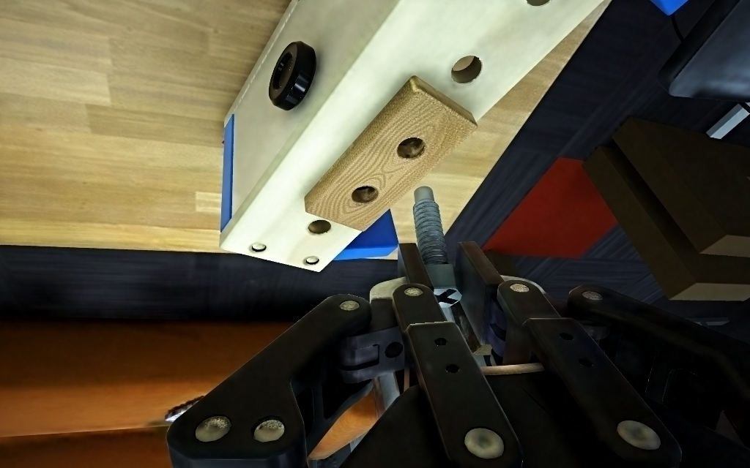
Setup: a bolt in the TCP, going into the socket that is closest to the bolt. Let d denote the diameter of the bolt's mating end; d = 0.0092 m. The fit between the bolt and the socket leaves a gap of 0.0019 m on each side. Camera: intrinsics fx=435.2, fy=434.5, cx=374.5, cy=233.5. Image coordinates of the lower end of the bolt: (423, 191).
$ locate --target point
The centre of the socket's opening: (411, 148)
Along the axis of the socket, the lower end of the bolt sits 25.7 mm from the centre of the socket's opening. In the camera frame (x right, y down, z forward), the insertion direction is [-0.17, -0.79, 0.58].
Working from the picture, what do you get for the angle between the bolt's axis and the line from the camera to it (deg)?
50°
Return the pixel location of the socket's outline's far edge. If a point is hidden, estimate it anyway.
(414, 158)
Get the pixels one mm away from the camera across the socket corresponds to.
1.5
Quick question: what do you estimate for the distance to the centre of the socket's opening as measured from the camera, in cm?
21.0 cm
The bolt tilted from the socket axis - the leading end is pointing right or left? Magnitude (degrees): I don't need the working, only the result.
Right, 7°
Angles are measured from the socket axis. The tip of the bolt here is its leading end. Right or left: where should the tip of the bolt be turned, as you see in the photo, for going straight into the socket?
left
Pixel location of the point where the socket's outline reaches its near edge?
(408, 139)
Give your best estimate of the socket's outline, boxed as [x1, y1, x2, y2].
[397, 138, 424, 159]
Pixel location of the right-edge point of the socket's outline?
(424, 144)
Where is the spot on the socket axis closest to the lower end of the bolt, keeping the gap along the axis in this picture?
(424, 188)
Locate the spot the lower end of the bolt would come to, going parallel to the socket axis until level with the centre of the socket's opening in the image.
(410, 152)
